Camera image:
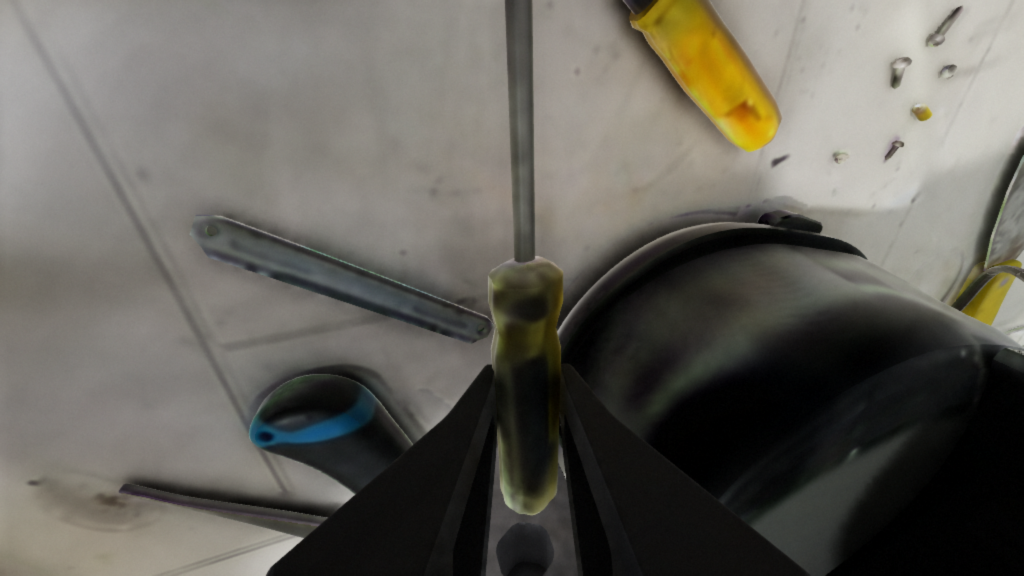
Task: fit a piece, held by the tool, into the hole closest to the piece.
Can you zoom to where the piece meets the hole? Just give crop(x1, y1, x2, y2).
crop(360, 246, 690, 576)
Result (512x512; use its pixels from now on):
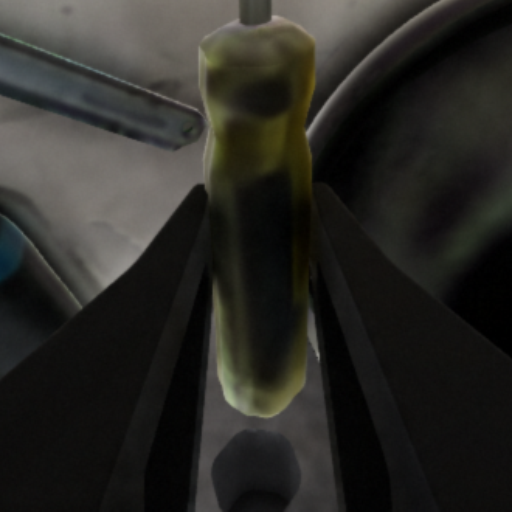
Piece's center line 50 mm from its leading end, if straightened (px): (255, 231)
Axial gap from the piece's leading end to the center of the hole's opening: 38.0 mm
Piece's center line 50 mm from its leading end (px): (257, 217)
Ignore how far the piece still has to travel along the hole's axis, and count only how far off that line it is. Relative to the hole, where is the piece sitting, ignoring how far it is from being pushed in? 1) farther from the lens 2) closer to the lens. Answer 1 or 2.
2
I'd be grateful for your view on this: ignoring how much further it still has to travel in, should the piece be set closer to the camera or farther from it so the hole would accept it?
farther
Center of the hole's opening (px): (256, 473)
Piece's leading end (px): (261, 392)
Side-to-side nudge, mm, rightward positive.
-2.3 mm
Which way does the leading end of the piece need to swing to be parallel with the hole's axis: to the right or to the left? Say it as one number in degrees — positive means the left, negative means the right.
-1
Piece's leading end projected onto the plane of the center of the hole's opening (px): (265, 479)
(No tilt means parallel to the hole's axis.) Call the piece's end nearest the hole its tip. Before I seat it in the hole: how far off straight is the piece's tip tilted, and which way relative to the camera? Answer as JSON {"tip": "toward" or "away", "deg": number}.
{"tip": "toward", "deg": 4}
